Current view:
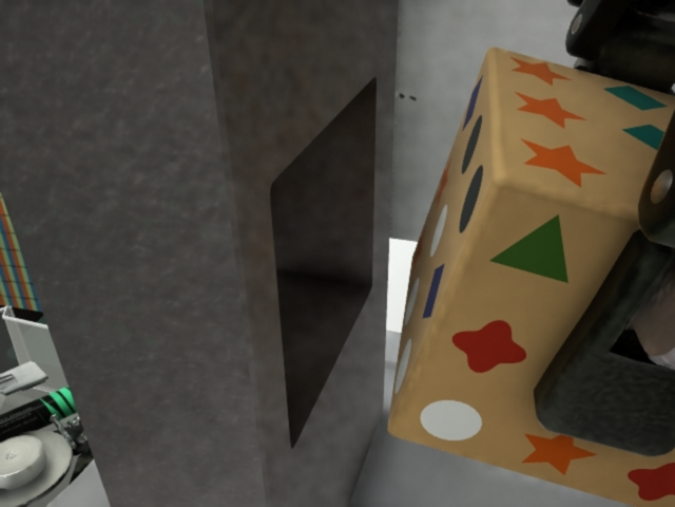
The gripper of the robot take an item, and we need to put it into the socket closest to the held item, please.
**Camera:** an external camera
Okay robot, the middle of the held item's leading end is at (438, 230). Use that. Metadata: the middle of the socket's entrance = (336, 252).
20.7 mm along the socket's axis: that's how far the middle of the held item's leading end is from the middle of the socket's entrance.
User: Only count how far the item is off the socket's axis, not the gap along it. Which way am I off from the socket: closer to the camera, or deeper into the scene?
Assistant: Closer to the camera.
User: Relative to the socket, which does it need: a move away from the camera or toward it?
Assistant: away
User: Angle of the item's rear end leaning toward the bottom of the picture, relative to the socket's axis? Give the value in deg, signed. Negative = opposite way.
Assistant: 7
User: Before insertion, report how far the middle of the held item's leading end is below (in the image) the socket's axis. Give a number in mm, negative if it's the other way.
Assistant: -7.6
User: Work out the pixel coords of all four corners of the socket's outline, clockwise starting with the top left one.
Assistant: (376, 74), (372, 287), (291, 452), (269, 185)
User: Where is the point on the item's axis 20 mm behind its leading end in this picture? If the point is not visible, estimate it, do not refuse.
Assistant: (537, 258)
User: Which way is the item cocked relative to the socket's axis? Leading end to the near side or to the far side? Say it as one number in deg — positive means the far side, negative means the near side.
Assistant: -14
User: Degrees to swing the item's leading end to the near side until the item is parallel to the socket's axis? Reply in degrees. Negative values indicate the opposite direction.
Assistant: -14
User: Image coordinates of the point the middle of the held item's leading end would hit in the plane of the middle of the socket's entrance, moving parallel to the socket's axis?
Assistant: (339, 215)
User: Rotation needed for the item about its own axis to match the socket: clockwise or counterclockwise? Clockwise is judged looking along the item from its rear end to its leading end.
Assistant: Clockwise
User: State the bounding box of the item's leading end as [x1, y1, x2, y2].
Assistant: [384, 43, 495, 436]
